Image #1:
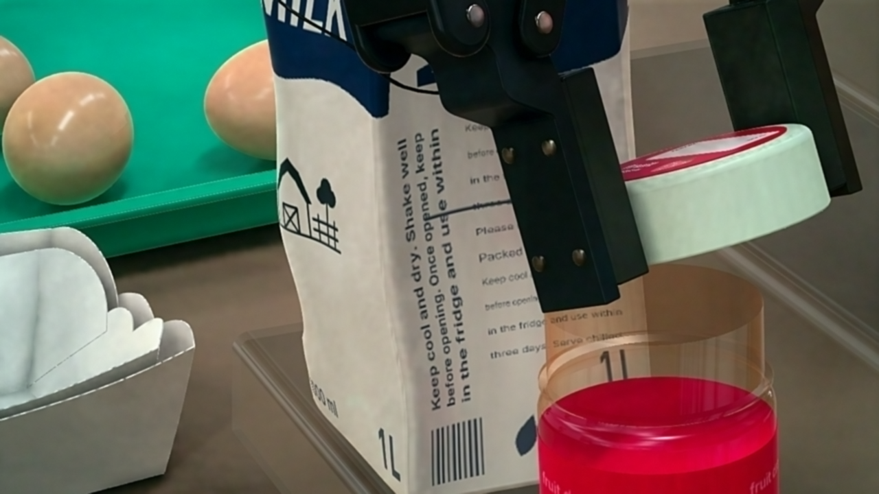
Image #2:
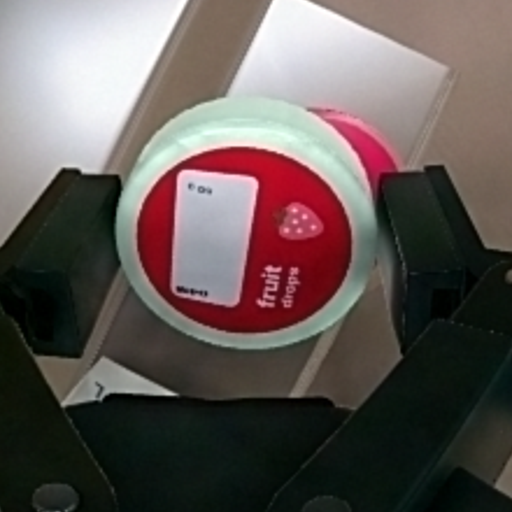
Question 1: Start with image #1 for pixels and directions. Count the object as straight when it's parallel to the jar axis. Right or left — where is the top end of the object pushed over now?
It is pushed over to the left.
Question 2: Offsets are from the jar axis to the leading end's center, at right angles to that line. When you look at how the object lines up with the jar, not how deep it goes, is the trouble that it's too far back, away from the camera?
Yes
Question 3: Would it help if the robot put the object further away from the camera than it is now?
No
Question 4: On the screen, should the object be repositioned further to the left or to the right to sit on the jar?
It should be repositioned further to the left.
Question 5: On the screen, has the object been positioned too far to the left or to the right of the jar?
It has been positioned too far to the right.
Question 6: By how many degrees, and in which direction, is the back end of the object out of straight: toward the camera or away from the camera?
13°, away from the camera
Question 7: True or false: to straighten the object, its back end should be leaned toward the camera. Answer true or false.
true
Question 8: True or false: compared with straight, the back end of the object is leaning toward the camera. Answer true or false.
false
